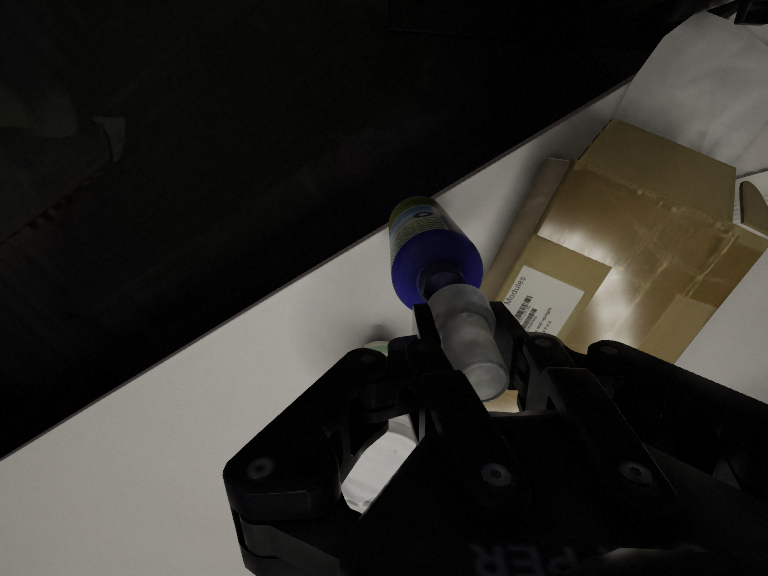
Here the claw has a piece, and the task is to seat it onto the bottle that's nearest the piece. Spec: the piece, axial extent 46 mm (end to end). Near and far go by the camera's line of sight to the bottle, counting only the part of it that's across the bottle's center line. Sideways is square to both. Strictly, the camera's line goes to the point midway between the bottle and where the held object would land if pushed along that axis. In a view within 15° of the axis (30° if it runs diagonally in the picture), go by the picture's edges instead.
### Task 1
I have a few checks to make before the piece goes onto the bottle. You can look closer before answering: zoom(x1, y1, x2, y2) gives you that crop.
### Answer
zoom(360, 210, 560, 410)
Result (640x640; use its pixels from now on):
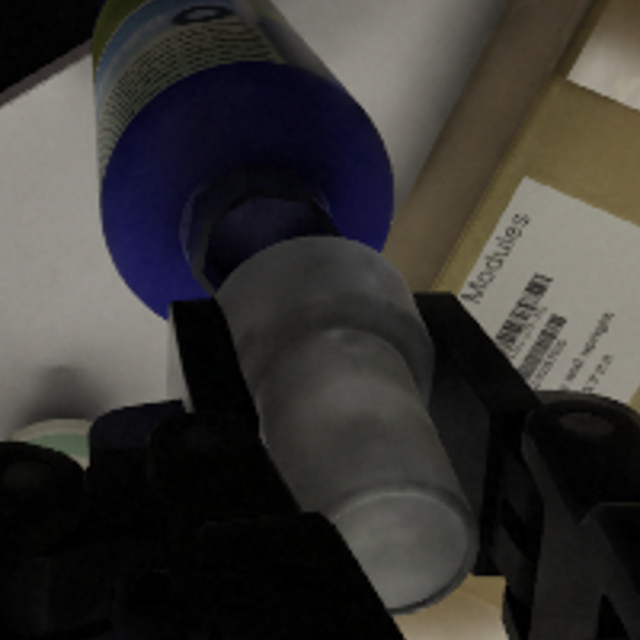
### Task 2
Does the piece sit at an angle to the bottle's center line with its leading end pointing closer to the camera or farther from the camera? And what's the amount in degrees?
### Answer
closer, 6°
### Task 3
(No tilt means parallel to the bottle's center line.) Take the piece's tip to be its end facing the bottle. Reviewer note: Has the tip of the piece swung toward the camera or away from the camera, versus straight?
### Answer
The tip has swung 6° toward the camera.
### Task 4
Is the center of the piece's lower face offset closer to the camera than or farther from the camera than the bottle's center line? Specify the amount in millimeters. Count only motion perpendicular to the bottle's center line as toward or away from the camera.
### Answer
farther, 3 mm
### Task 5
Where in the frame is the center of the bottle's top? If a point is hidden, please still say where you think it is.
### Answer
[267, 257]
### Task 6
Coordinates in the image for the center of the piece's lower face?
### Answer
[308, 326]
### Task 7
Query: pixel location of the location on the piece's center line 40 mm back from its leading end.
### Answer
[379, 519]
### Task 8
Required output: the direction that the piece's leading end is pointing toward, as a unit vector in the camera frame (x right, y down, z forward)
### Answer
[-0.02, -0.48, 0.88]
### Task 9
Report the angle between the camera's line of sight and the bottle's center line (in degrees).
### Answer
24°
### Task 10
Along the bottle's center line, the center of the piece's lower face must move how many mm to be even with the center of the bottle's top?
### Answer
21 mm
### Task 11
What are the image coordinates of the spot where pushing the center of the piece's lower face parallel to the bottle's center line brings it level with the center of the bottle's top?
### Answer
[283, 267]
